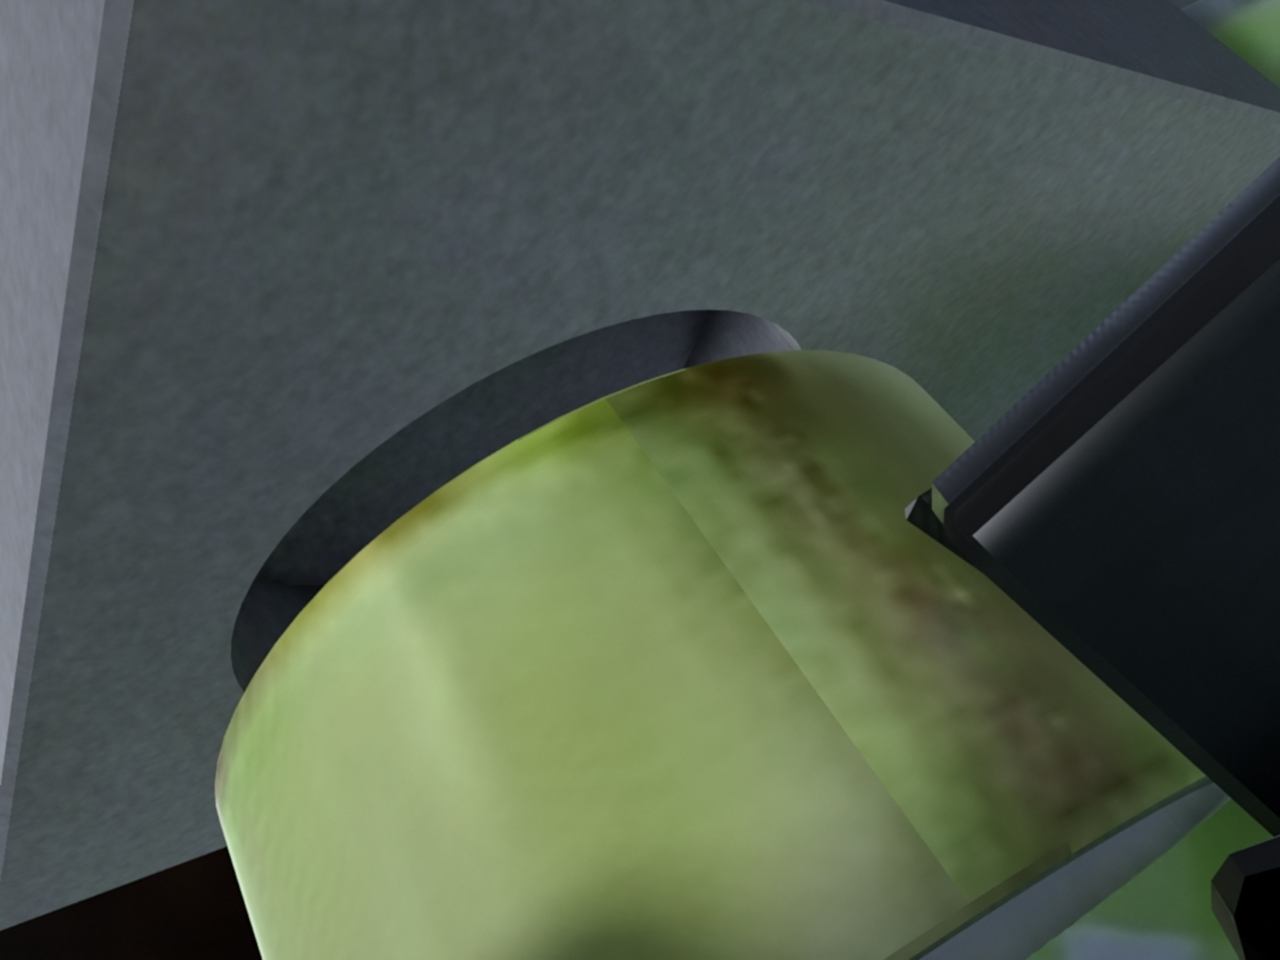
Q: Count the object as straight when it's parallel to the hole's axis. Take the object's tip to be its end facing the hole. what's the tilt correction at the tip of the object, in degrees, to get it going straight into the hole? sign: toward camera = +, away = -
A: +8°
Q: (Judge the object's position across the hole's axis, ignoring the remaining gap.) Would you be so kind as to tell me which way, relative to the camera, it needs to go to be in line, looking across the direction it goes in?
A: Away from the camera
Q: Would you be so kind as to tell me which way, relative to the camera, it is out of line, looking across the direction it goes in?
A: Toward the camera
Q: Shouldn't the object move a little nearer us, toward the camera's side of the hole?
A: No
